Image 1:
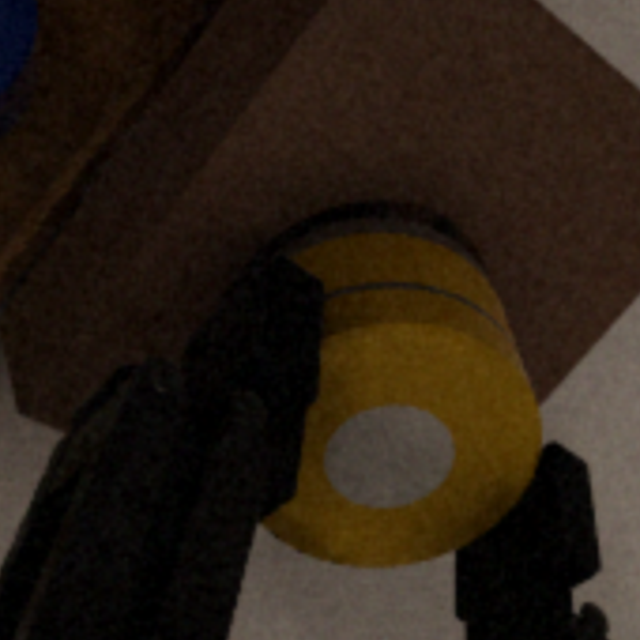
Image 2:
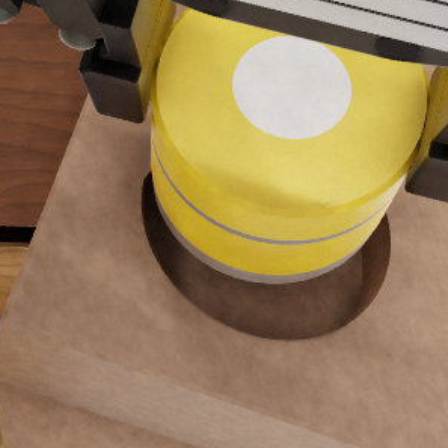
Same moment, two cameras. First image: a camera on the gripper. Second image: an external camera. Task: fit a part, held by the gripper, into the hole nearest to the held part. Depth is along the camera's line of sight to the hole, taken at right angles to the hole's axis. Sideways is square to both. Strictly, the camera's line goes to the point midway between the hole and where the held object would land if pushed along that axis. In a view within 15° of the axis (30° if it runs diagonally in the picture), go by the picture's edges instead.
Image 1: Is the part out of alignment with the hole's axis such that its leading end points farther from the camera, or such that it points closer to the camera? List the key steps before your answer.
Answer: Leading end at x=366, y=336
20 mm back along its center line: x=383, y=423
If it were straight, that would be at x=420, y=421
The difference has a component of 15.1 px closer to the camera
At about 5.69 px/mm, that's 15.1 / 5.69 = 2.7 mm
Its back end leans asin(2.7 / 20) = 8° that way, so its leading end points farther from the camera
Answer: farther
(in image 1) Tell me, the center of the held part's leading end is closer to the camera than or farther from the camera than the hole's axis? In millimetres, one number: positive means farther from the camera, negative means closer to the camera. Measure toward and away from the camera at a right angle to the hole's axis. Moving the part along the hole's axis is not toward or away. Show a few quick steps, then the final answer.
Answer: Image 1: leading end at x=366, y=336, hole at x=353, y=335
Image 2: leading end at x=269, y=174, hole at x=269, y=216
Let g be the gap along the axis, d the offset away from image 1's camera, and s the offset to the right in image 1
s ≈ 1.5 mm
In image 1 it looks 1.1 mm out along the axis: 0.64 g + 0.77 d = 1.1
In image 2 it looks -4.1 mm across the axis (right is positive): 1.0 d + 0.07 s = -4.1
Solving: g = 6.8 mm, d = -4.2 mm
Answer: -4.2
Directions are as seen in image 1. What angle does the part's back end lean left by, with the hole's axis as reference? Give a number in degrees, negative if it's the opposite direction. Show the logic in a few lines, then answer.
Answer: Leading end at x=366, y=336
20 mm back along its center line: x=383, y=423
If it were straight, that would be at x=420, y=421
The difference has a component of 32.6 px left
At about 7.88 px/mm, that's 32.6 / 7.88 = 4.1 mm
Its back end leans asin(4.1 / 20) = 12° that way, so its leading end points right
Answer: 12
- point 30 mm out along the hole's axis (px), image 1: x=432, y=462
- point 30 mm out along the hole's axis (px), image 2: x=343, y=118
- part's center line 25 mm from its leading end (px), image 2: x=290, y=94
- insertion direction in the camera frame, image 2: [-0.26, 0.43, 0.86]
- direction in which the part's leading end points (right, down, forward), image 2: [-0.03, 0.37, 0.93]
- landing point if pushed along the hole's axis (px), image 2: x=255, y=194
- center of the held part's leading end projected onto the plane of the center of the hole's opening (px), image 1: x=350, y=310
